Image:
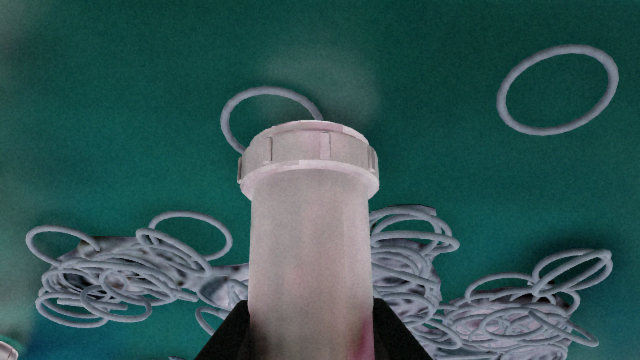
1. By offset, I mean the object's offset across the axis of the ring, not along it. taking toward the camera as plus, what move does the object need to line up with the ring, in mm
-1.7 mm
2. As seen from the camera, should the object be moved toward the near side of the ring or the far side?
far
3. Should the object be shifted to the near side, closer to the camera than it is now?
No
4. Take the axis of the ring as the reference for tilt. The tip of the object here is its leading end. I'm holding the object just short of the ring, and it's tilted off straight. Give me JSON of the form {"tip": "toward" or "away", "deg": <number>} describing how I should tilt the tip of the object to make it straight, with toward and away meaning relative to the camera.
{"tip": "away", "deg": 18}
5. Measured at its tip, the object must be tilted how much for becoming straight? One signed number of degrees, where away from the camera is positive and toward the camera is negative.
+18°
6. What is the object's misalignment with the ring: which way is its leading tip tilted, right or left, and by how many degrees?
Left, 5 degrees
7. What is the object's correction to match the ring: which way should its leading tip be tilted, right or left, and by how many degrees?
Right, 5 degrees
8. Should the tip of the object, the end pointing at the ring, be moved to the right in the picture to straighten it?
Yes
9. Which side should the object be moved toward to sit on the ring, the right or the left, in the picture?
left
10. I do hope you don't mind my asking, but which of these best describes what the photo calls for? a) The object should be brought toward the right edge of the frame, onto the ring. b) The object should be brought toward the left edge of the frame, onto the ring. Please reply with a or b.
b
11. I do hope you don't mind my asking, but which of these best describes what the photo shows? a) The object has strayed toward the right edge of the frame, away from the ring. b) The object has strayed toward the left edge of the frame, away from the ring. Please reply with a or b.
a
